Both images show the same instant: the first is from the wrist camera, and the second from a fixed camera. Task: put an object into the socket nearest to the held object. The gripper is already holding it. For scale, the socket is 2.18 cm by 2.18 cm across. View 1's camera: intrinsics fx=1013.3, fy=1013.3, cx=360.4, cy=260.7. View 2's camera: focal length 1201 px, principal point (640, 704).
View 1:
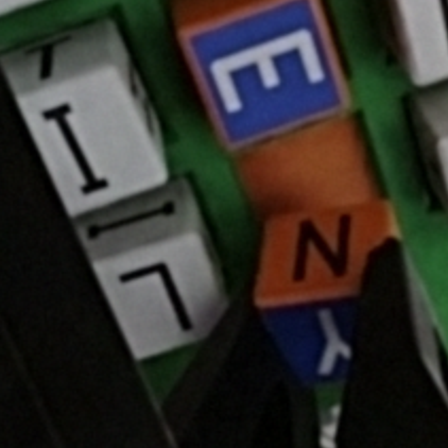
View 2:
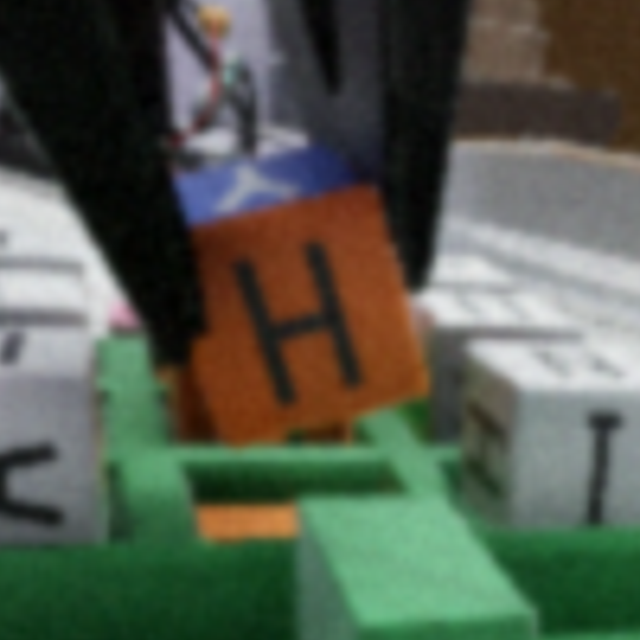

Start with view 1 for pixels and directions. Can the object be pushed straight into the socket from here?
No. Tilt the object's rear end 18° to the right and 5° nearer to the camera, pivoting on its leading end. Roll it 2° anticlockwise, as seen from its rear end. Move the object 0.07 cm to the left and 0.45 cm nearer to the camera. Then slide it straight in.
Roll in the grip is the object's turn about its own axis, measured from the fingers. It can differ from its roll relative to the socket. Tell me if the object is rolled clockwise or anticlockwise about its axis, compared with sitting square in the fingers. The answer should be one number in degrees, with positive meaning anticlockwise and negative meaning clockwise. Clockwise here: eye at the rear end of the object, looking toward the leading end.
-8
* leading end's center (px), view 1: (342, 250)
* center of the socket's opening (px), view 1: (314, 193)
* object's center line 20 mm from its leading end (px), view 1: (334, 341)
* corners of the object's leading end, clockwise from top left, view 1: (265, 213), (389, 194), (414, 286), (298, 301)
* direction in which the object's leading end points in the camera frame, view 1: [0.04, -0.68, 0.73]
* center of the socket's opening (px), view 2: (302, 495)
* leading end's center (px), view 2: (316, 389)
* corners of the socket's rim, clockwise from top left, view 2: (177, 462), (385, 460), (435, 530), (198, 537)
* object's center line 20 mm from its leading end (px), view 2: (250, 183)
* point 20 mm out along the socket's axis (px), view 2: (299, 304)
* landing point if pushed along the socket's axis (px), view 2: (317, 508)
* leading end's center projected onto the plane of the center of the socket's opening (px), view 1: (326, 212)
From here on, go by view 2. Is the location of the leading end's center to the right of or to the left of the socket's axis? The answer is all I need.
right
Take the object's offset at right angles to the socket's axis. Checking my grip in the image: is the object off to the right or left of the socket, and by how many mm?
Right, 1.5 mm
